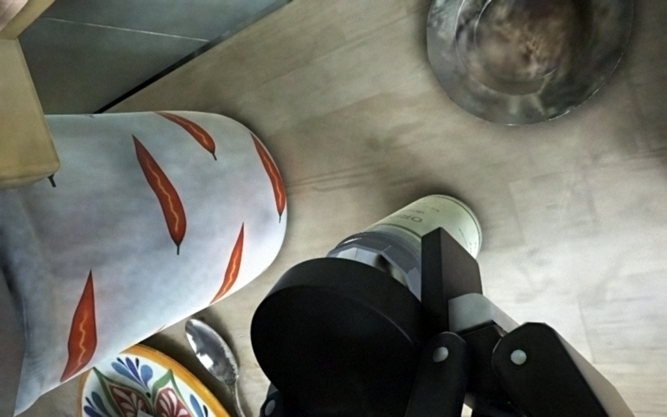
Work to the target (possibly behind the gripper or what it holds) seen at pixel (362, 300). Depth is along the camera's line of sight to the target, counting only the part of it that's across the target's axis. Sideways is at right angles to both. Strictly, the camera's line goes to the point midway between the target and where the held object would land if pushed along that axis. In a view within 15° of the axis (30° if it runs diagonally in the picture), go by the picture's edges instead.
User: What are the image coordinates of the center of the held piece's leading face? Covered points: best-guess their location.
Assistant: (349, 330)
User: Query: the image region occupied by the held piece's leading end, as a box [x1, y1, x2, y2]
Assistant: [271, 256, 438, 395]
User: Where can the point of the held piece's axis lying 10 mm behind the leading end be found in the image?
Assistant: (337, 355)
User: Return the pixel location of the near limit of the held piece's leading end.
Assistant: (405, 284)
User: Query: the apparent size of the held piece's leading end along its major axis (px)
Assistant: 178 px
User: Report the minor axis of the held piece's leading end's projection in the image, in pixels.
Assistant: 124 px
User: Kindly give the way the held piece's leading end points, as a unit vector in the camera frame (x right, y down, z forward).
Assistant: [0.36, -0.45, 0.82]
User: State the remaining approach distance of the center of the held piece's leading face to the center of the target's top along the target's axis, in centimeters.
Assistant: 3.64 cm
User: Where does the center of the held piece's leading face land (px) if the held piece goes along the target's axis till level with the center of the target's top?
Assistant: (397, 285)
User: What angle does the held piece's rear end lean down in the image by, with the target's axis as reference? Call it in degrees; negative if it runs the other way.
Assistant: +15
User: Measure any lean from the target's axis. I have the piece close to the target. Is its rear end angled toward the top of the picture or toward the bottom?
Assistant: Bottom
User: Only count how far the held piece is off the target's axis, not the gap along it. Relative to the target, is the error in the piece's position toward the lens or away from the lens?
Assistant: Toward the lens
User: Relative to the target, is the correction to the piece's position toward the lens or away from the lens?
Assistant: Away from the lens
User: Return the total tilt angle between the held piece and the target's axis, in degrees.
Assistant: 16°
